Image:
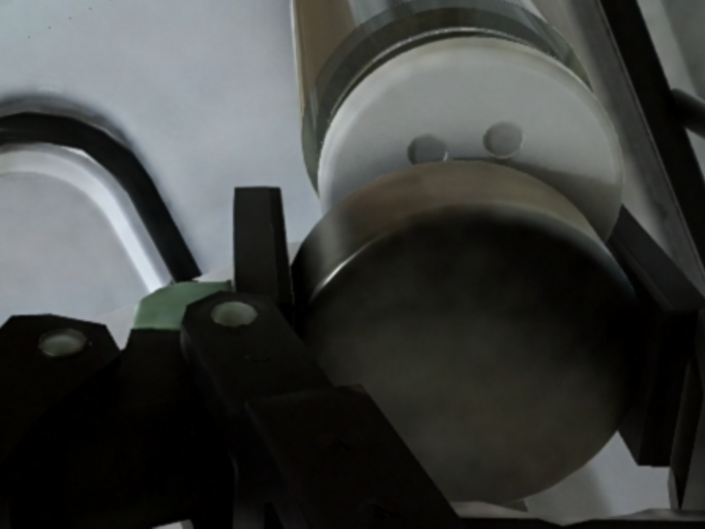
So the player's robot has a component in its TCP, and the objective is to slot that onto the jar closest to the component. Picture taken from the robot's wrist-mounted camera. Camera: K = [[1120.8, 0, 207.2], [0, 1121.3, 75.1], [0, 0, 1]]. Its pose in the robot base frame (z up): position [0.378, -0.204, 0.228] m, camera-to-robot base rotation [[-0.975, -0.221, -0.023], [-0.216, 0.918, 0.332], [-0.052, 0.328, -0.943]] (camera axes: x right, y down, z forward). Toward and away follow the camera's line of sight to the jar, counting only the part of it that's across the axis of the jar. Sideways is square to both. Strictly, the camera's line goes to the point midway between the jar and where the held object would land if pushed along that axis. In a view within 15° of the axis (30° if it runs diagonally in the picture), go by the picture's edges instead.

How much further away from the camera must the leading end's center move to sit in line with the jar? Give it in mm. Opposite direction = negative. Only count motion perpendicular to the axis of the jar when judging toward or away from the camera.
-14

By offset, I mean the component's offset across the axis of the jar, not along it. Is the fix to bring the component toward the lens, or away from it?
Toward the lens, 14 mm.

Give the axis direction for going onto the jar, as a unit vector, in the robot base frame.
[0.00, 0.00, -1.00]

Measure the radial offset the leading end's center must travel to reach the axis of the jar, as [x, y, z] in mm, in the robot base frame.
[0.8, -16.1, 0.0]

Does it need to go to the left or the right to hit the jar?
right

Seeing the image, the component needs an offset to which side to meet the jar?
The right

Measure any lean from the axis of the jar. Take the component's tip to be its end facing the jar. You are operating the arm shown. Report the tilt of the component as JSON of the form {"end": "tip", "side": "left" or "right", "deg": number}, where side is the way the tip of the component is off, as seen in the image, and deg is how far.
{"end": "tip", "side": "left", "deg": 3}

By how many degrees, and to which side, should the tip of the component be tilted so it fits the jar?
3° to the right

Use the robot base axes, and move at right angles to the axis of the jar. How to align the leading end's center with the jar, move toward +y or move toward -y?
-y

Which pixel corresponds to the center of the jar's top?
(471, 194)

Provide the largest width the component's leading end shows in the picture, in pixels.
331 px

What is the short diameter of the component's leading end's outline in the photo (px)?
283 px

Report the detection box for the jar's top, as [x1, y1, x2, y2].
[320, 50, 625, 325]

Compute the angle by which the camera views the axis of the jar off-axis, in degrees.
27 degrees

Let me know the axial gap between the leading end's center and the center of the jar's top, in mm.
2 mm

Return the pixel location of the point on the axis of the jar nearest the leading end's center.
(474, 199)

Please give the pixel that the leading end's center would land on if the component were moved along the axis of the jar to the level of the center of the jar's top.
(442, 301)

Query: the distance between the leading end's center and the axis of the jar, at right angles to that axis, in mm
16 mm
